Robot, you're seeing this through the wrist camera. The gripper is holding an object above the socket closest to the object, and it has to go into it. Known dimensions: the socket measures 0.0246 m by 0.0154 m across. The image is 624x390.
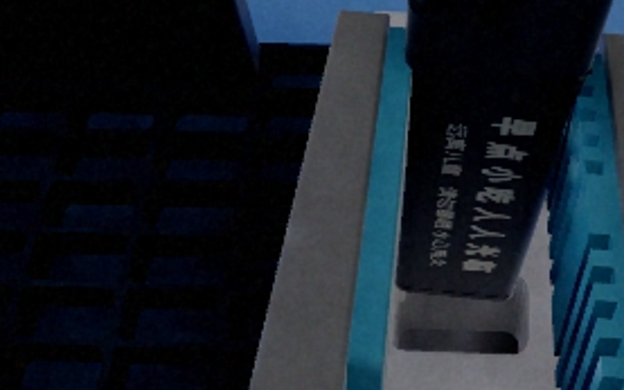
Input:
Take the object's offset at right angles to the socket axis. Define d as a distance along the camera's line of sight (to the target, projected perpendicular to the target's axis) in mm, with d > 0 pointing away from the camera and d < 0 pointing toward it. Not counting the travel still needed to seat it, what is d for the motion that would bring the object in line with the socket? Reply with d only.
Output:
-3

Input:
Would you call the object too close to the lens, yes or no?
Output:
No

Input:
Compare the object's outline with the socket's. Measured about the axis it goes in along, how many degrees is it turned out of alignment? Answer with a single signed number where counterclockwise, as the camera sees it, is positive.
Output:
-2 degrees

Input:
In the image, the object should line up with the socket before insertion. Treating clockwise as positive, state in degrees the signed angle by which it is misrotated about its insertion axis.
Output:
+2°

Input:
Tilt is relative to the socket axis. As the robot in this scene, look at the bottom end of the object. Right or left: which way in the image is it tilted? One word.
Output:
left

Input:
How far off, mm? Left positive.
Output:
1 mm

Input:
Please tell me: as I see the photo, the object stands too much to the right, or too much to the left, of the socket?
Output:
Too much to the left

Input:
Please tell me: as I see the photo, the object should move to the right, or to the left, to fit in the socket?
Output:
To the right
